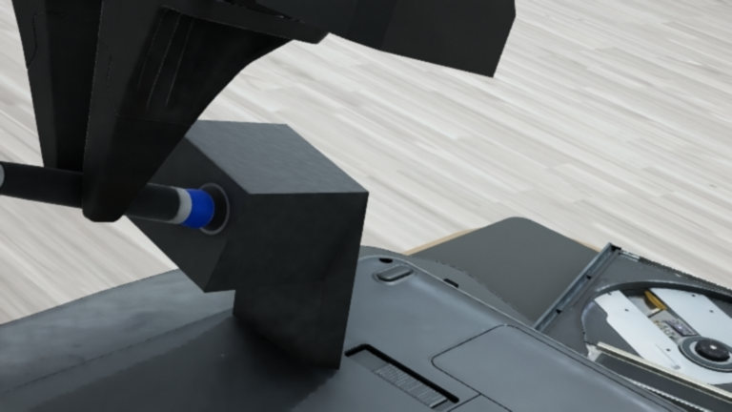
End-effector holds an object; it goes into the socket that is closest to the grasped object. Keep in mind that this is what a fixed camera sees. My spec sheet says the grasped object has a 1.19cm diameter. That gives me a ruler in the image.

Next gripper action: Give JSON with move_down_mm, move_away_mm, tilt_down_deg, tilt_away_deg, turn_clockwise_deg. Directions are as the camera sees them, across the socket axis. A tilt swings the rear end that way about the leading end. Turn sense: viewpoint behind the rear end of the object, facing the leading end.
{"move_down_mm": -0.3, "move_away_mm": 0.8, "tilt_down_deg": 7, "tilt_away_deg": 6, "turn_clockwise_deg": 0}
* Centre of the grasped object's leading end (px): [202, 209]
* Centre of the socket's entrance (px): [210, 208]
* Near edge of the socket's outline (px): [227, 208]
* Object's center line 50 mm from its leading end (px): [86, 191]
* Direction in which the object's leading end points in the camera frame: [0.53, 0.10, 0.84]
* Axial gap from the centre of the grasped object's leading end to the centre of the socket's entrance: 4 mm
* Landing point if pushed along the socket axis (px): [212, 209]
